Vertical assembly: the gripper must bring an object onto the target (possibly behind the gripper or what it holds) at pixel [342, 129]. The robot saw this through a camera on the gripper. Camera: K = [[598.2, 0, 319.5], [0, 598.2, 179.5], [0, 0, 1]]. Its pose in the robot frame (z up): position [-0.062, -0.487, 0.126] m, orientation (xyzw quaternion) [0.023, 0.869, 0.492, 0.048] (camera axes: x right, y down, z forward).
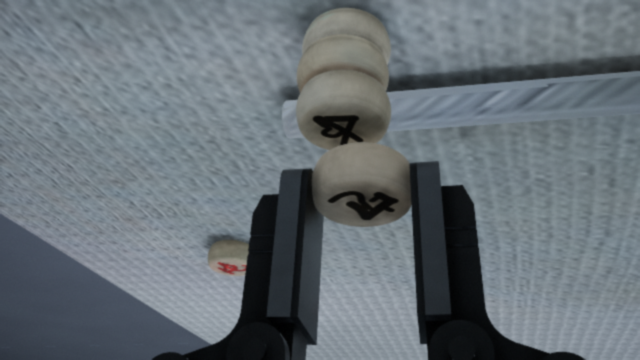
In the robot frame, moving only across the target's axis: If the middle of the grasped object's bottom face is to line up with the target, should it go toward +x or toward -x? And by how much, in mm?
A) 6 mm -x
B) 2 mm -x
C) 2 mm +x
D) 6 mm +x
D
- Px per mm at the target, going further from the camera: 2.2

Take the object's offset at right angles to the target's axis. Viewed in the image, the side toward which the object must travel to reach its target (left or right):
Left

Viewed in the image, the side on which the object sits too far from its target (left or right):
Right
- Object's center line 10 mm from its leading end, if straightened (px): (361, 202)

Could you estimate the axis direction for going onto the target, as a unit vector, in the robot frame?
[0.00, 0.00, -1.00]
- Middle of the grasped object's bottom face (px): (363, 167)
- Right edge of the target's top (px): (387, 131)
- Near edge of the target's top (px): (342, 101)
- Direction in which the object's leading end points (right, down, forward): [0.05, -0.85, 0.53]
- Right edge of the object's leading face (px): (411, 168)
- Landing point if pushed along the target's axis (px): (364, 126)

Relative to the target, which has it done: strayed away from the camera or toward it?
toward

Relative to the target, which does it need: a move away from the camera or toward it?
away
